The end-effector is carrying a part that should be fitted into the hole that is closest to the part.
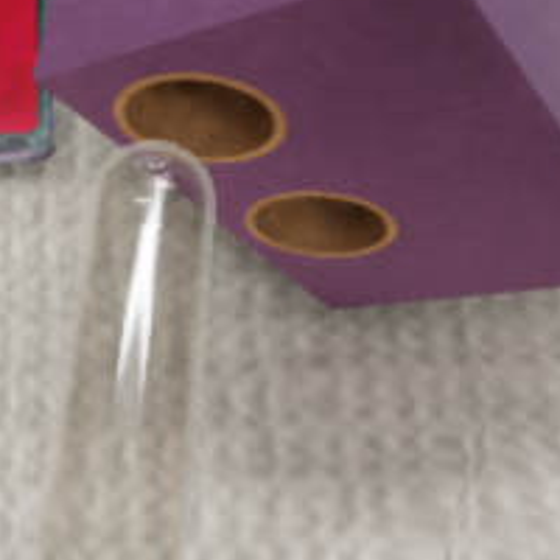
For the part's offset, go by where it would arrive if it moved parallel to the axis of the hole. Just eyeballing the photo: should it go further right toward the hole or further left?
It should go further right.
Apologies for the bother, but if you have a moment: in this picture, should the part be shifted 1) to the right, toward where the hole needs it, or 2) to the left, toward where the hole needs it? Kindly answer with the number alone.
1
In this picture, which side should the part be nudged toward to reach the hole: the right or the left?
It should be nudged toward the right.
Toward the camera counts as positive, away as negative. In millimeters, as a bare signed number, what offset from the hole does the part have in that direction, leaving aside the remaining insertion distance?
-1.6
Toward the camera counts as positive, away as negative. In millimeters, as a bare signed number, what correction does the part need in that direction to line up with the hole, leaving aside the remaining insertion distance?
1.6
